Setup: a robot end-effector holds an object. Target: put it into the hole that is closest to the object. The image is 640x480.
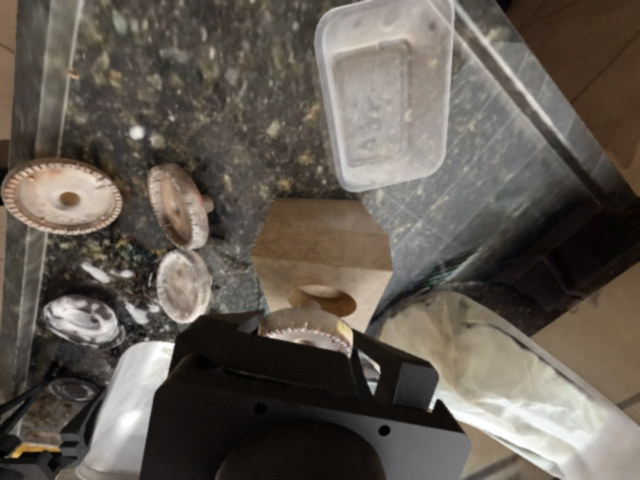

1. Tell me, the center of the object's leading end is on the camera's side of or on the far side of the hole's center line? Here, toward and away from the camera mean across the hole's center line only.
Camera's side
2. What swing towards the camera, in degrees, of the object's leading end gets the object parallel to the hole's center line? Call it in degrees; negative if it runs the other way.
8
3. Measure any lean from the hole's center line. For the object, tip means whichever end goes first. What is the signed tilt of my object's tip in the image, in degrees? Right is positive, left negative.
-3°
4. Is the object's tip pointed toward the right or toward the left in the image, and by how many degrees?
Toward the left, 3°
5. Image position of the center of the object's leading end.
(309, 306)
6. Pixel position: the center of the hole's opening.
(321, 303)
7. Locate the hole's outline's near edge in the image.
(325, 286)
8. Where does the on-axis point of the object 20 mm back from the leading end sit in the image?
(306, 328)
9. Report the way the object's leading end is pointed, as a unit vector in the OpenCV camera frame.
[0.07, -0.63, 0.77]
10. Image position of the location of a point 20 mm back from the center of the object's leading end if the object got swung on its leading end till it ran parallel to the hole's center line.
(305, 330)
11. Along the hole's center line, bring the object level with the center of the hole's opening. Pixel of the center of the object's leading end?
(310, 299)
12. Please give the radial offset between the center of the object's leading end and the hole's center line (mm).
11
